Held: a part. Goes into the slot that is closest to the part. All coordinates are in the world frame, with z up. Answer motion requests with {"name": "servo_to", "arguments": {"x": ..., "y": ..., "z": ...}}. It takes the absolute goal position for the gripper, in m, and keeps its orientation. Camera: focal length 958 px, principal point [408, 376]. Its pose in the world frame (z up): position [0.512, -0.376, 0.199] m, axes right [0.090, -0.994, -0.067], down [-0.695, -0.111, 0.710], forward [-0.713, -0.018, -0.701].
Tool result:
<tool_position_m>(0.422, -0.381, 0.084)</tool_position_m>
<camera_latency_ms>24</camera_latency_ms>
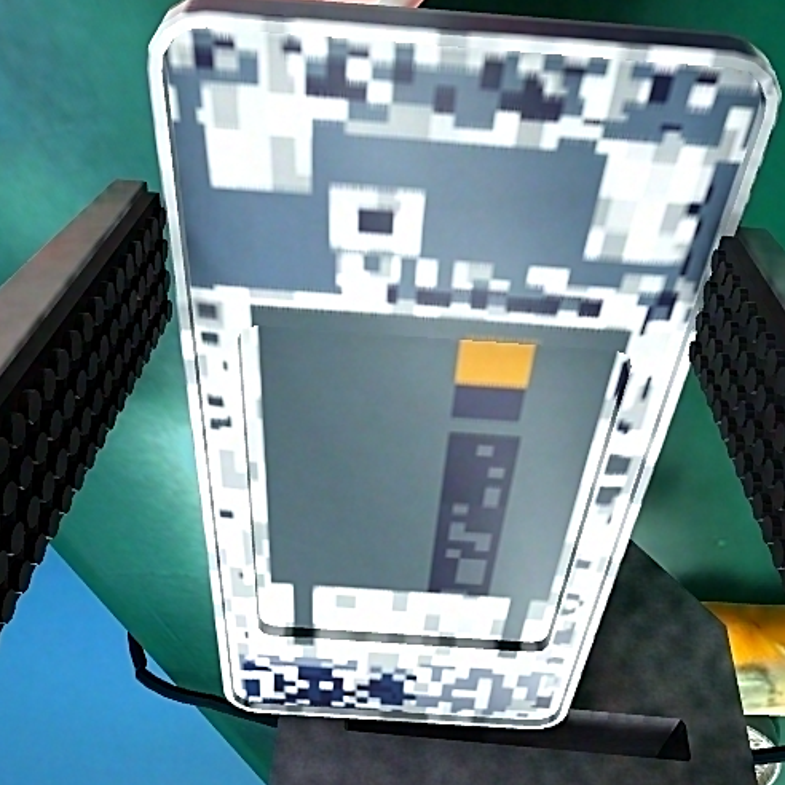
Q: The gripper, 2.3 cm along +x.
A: {"name": "servo_to", "arguments": {"x": 0.445, "y": -0.381, "z": 0.084}}
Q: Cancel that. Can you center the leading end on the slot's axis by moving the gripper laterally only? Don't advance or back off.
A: {"name": "servo_to", "arguments": {"x": 0.422, "y": -0.411, "z": 0.084}}
